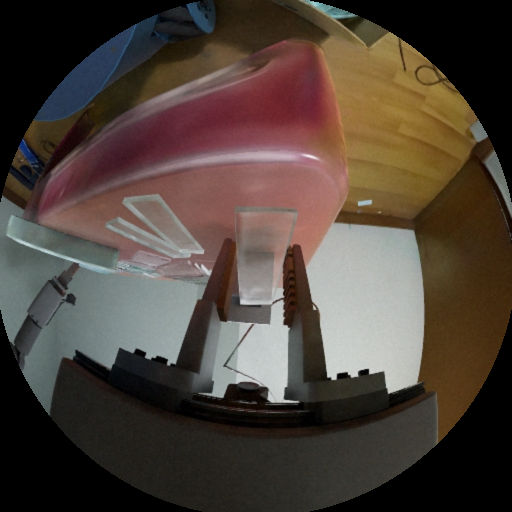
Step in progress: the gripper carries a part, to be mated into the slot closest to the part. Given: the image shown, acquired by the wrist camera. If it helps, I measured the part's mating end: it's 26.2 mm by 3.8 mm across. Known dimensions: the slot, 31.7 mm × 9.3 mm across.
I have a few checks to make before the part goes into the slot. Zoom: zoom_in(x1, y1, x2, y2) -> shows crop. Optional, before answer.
zoom_in(150, 190, 370, 410)
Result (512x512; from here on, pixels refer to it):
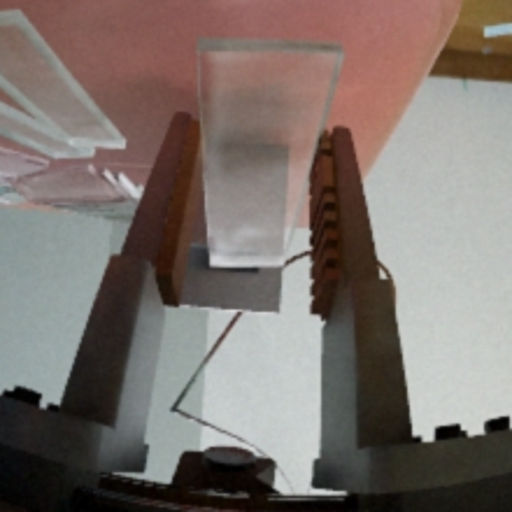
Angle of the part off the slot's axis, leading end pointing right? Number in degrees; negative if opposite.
-3
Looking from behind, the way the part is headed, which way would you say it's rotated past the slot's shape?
Counterclockwise.
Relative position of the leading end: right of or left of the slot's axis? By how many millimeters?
right, 11 mm
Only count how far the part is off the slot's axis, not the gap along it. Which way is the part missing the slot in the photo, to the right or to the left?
It's missing it to the right.
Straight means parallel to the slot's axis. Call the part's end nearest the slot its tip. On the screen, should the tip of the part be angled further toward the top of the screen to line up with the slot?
Yes
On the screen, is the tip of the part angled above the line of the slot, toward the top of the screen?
No
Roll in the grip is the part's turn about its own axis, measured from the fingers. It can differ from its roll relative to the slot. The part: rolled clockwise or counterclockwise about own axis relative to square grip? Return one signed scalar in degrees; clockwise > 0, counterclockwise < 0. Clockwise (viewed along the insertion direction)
-6
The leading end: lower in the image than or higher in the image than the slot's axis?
lower
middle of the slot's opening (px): (216, 257)
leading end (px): (247, 261)
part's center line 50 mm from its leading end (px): (254, 182)
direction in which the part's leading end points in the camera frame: [-0.04, 0.62, 0.78]
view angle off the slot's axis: 6 degrees
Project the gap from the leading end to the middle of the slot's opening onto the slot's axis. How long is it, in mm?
Unclear when looking along the axis: roughly 0 to 8 mm. A look from the side would help.
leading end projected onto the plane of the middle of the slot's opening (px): (247, 261)
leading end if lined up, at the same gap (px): (215, 257)
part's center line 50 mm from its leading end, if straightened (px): (243, 254)
